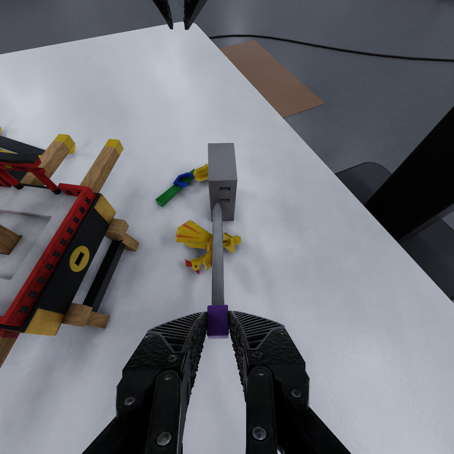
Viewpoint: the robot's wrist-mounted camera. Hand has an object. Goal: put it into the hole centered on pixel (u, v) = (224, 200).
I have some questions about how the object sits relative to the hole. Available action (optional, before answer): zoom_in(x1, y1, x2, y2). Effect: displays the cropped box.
zoom_in(150, 150, 250, 250)
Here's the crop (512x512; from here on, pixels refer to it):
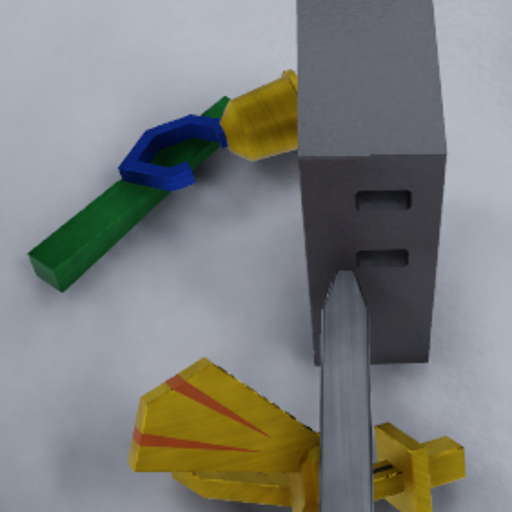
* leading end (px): (345, 276)
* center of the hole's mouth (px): (382, 258)
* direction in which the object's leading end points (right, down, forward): [-0.03, -0.78, 0.63]
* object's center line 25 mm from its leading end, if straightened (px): (348, 375)
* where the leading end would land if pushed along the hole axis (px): (345, 272)
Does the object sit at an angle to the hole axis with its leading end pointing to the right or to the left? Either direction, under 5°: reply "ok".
ok
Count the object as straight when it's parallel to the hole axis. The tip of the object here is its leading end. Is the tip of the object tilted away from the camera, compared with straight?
Yes
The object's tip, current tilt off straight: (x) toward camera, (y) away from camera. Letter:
y
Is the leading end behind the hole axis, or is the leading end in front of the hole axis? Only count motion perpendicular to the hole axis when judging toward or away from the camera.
behind
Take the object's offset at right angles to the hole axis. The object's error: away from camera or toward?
Away from the camera.
